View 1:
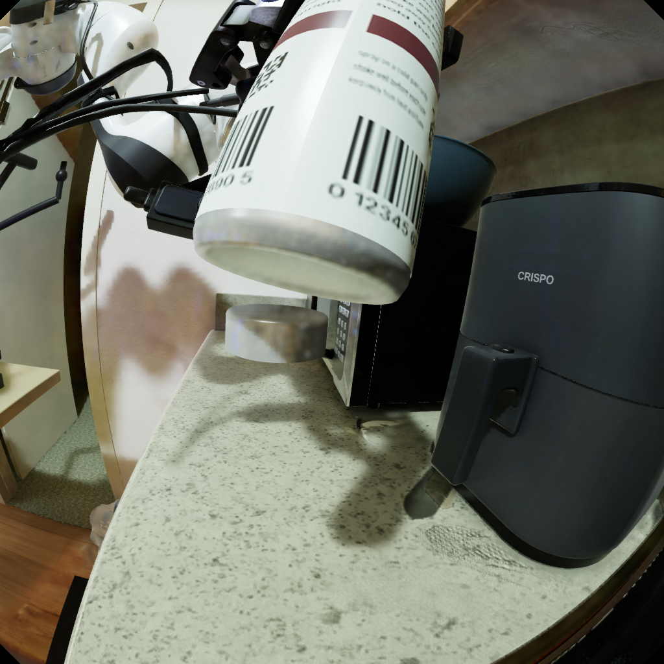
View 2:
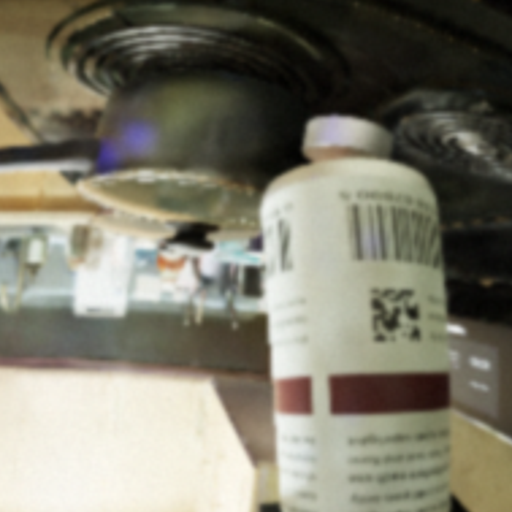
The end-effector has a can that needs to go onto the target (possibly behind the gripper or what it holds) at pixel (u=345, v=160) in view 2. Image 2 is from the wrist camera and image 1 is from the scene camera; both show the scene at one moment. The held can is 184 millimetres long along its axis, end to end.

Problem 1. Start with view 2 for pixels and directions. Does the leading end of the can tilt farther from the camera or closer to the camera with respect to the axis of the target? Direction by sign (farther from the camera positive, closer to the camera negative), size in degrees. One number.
8
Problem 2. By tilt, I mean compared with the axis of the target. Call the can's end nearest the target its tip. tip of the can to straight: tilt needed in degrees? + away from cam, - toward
-8°
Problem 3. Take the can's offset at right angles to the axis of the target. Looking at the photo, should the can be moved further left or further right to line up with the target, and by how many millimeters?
Further left, 1.9 mm
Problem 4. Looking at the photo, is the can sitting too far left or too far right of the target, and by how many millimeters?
Too far right, 1.9 mm
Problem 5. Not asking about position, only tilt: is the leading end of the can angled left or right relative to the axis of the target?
left
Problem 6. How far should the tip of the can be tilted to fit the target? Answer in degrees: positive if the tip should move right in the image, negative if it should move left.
+13°
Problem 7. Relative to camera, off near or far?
Far
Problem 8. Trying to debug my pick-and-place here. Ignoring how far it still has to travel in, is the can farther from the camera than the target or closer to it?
Farther
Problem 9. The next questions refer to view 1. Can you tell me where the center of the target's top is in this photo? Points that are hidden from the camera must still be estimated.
[277, 310]
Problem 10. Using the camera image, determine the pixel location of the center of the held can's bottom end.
[295, 279]
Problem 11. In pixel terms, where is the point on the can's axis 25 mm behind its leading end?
[320, 187]
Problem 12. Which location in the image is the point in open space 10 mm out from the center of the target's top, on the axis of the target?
[281, 271]
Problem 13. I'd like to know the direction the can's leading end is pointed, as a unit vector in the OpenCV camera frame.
[-0.23, 0.97, -0.03]
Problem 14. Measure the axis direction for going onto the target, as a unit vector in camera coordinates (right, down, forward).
[-0.11, 0.97, 0.21]
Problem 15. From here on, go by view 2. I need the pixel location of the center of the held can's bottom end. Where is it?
[347, 189]
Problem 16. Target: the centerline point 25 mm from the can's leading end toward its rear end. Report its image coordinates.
[353, 264]
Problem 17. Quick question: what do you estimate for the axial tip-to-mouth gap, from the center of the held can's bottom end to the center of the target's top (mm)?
8.5
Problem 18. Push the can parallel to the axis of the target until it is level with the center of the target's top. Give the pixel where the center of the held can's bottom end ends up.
[351, 165]
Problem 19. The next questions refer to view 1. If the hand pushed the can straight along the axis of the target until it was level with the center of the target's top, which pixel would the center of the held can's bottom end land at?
[291, 314]
